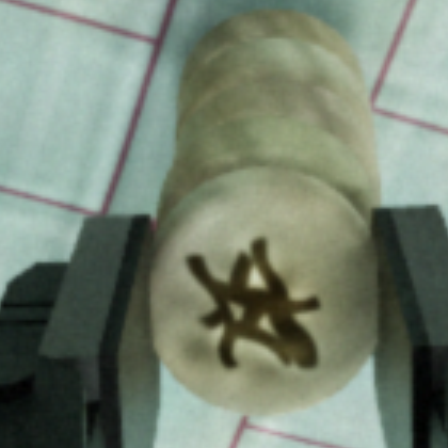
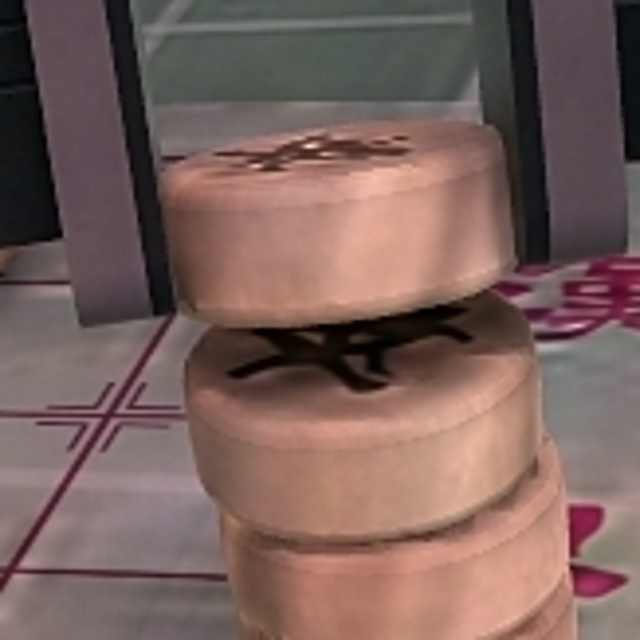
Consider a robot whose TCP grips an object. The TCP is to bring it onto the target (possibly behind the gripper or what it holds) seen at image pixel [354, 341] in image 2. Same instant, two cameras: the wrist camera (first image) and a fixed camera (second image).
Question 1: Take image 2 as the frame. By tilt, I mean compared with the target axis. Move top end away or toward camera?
toward
